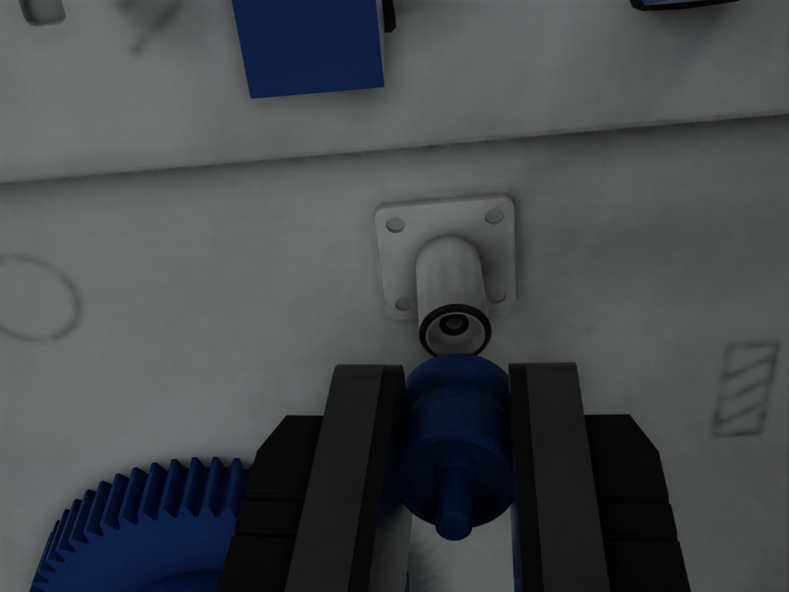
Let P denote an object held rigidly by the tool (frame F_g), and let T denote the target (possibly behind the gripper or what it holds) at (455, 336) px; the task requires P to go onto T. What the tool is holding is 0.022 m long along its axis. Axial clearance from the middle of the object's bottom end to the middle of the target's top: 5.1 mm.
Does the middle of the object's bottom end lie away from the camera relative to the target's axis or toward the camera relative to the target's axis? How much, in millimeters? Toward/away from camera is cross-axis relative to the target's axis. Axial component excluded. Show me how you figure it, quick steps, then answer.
Leading end at (458, 402), target at (455, 336)
Gap along the axis ≈ 5.1 mm
Pushed straight on, it lands at (456, 373)
Its miss has a component of 37.5 px away from the camera
Scale that way ≈ 6.57 px/mm
Offset = 37.5 / 6.57 = 5.7 mm
=> Away, 5.7 mm
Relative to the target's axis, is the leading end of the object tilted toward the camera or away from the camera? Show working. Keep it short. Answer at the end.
If it were straight, the object would be seen about 43° from end-on
It's seen about 33° from end-on
Its rear end leans 43 - 33 = 10° toward the camera, so its leading end points away from the camera
=> Away
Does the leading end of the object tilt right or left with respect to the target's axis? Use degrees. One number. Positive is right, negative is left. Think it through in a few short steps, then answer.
Leading end at (458, 402)
20 mm back along its center line: (454, 517)
If it were straight, that would be at (472, 543)
The difference has a component of 15.9 px left
At about 10.45 px/mm, that's 15.9 / 10.45 = 1.5 mm
Its rear end leans asin(1.5 / 20) = 4° that way, so its leading end points right
=> +4
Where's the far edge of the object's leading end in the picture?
(463, 451)
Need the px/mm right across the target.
8.7
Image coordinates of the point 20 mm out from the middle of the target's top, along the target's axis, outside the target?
(468, 463)
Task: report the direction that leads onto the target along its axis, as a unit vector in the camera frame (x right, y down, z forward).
[-0.01, -0.59, 0.81]
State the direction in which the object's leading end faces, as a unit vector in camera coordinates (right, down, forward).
[0.09, -0.44, 0.89]
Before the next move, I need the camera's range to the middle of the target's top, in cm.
10.5 cm
